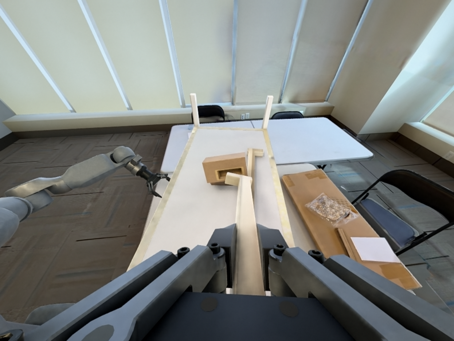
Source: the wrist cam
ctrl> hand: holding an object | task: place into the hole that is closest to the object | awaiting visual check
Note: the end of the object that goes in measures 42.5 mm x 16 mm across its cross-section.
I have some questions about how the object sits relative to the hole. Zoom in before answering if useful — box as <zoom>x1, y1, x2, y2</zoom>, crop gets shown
<zoom>160, 150, 290, 280</zoom>
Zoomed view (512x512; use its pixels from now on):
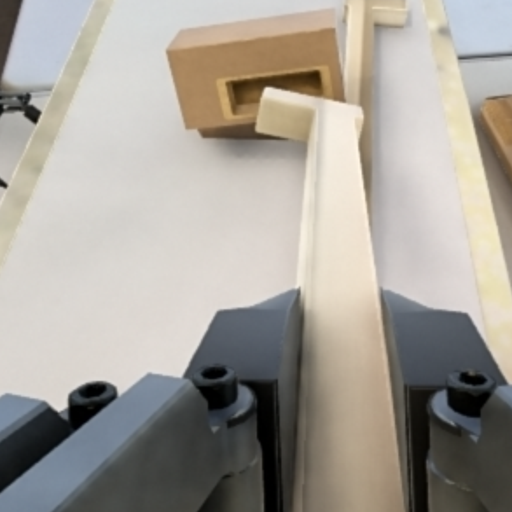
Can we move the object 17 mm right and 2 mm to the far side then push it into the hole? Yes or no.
No. That move goes the wrong way. Swing the object's rear end 8° to the far side, pivoting on its leading end. Twist it 20° counterclockwise, as seen from its rear end. Move the object 17 mm left and 2 mm to the far side. Then slide it straight in.
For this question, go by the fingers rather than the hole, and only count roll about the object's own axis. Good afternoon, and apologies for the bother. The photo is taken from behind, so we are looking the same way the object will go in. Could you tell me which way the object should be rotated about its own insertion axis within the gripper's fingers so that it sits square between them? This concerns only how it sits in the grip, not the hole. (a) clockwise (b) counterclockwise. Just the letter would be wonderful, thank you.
b
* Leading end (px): [309, 113]
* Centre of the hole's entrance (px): [275, 93]
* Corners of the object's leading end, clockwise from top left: [265, 85], [362, 106], [353, 140], [258, 120]
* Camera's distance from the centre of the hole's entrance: 27.9 cm
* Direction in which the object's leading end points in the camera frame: [0.10, -0.26, 0.96]
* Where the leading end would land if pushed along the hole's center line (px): [311, 94]
